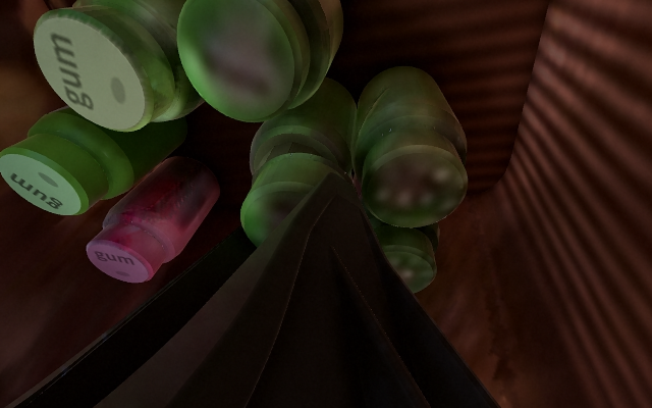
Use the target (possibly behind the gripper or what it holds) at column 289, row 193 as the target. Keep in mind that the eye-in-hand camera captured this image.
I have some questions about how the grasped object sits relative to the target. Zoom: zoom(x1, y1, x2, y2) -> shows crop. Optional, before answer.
zoom(240, 90, 440, 290)
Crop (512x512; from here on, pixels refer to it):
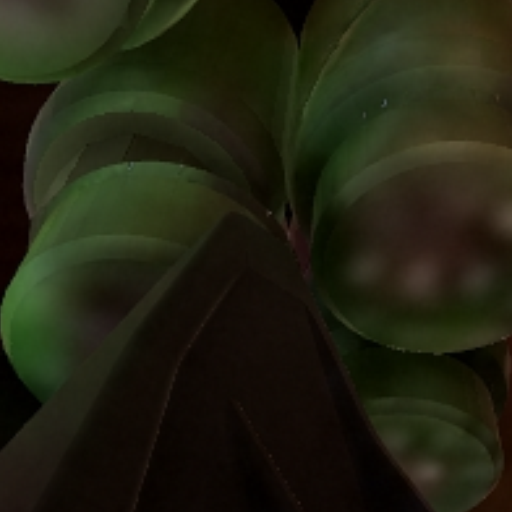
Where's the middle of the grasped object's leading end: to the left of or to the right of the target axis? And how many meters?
0.006 m right
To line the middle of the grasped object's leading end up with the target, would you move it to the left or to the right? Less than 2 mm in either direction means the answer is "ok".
left
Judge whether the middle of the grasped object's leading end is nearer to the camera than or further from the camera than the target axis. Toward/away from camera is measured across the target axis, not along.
nearer
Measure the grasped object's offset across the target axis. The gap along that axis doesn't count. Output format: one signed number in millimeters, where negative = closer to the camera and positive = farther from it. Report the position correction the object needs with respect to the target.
7
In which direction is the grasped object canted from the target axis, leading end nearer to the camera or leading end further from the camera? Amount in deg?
0 deg
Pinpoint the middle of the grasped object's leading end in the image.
[165, 281]
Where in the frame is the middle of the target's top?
[125, 266]
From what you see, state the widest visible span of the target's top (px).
202
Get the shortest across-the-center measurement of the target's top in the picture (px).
153
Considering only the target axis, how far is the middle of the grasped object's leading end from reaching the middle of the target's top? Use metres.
0.008 m
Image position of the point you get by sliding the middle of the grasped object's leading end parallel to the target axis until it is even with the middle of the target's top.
[175, 249]
